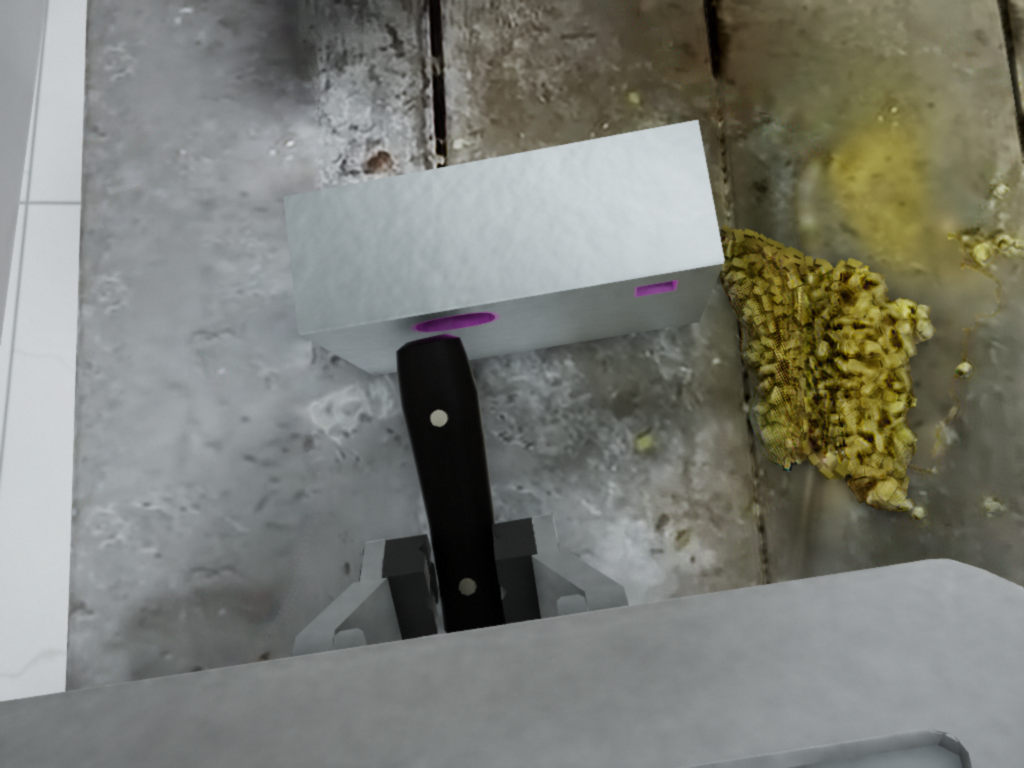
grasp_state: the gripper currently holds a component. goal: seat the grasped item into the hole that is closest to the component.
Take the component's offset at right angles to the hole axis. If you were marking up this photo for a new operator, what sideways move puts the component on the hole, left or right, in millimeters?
Right, 6.4 mm
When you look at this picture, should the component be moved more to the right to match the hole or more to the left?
right
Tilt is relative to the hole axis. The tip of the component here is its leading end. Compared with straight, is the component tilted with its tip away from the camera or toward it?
It's tilted with its tip toward the camera.
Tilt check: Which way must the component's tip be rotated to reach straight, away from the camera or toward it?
The tip must be rotated 10.2° away from the camera.
